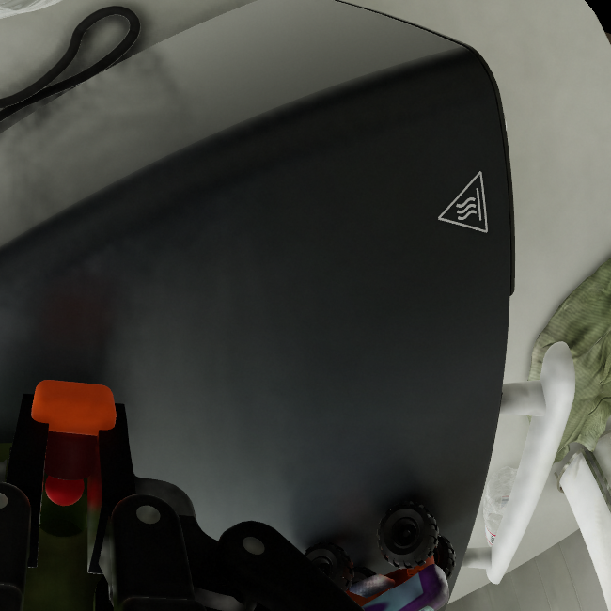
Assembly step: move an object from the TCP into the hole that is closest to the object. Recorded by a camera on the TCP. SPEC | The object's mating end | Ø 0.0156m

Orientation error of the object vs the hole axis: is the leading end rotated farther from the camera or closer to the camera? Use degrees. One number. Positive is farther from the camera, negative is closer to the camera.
-22
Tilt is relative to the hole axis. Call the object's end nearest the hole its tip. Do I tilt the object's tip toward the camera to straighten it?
No.
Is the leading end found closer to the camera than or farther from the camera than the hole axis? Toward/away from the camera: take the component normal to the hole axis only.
closer
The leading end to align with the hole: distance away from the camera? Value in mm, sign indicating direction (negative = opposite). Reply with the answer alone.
3
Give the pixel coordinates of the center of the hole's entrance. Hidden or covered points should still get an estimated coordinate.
(62, 510)
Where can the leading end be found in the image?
(62, 502)
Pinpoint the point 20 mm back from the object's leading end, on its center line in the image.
(70, 433)
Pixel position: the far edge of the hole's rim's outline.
(65, 485)
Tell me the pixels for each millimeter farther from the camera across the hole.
3.0
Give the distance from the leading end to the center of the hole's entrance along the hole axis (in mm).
8
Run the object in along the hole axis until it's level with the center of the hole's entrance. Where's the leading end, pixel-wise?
(60, 518)
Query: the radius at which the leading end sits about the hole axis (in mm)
3
